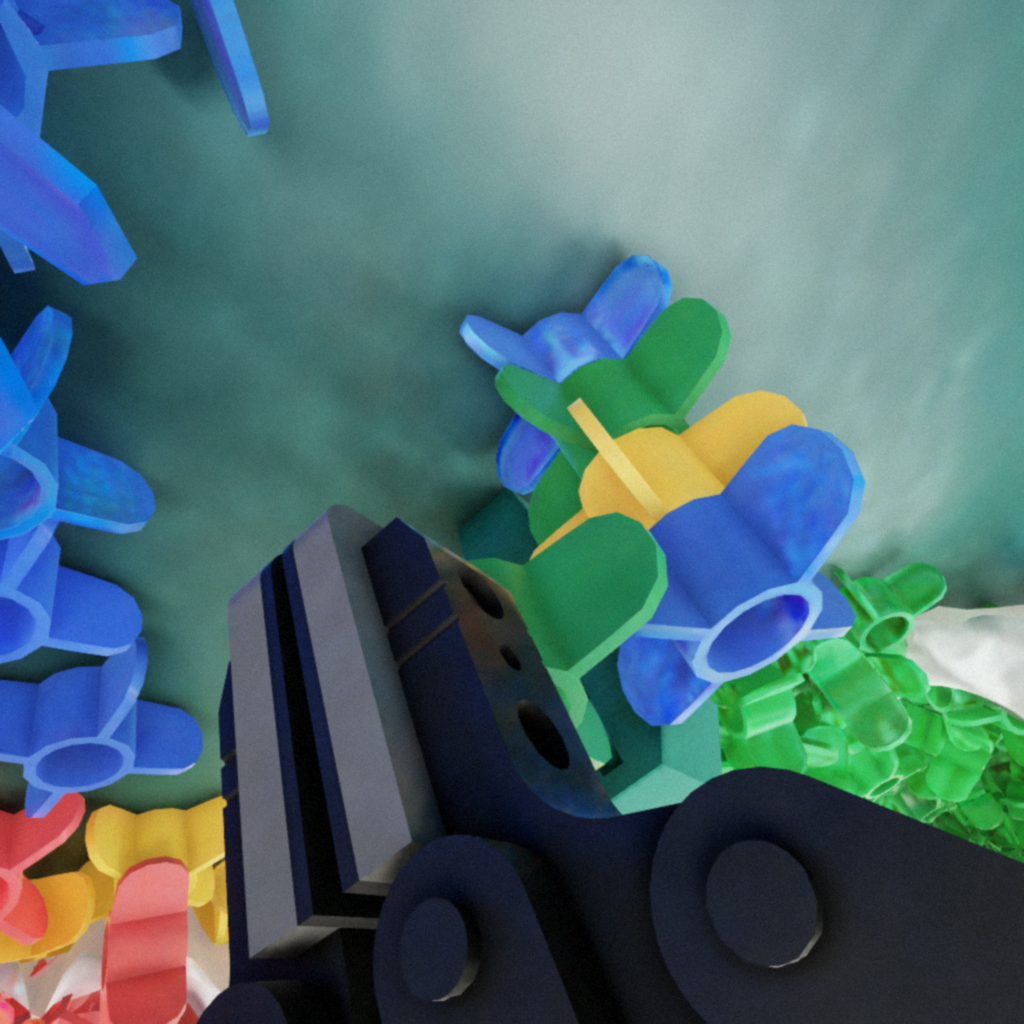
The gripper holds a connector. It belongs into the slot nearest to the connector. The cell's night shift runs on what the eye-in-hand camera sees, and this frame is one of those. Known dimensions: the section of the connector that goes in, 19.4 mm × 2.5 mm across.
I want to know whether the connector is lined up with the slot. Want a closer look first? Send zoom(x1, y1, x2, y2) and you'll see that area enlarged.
zoom(490, 610, 850, 970)
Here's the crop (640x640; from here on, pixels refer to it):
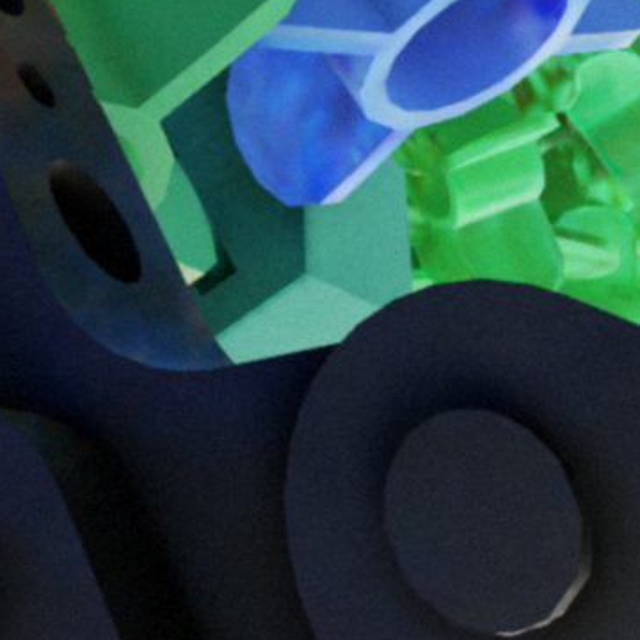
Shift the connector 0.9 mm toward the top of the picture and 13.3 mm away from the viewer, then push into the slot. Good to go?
Not yet. Swing the connector's rear end 3.3° toward the bottom of the picture and 5.3° toward the viewer, pivoting on its leading end. Then make that move, and guide it straight in.
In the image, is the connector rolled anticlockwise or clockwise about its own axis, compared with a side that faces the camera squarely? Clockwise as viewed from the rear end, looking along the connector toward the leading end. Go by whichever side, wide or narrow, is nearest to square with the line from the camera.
clockwise
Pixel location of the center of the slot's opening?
[174, 195]
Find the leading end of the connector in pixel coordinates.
[189, 213]
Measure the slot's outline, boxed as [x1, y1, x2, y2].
[118, 103, 236, 296]
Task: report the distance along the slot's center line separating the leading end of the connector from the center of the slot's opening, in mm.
17.8 mm
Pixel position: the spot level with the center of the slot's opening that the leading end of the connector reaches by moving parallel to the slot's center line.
[274, 253]
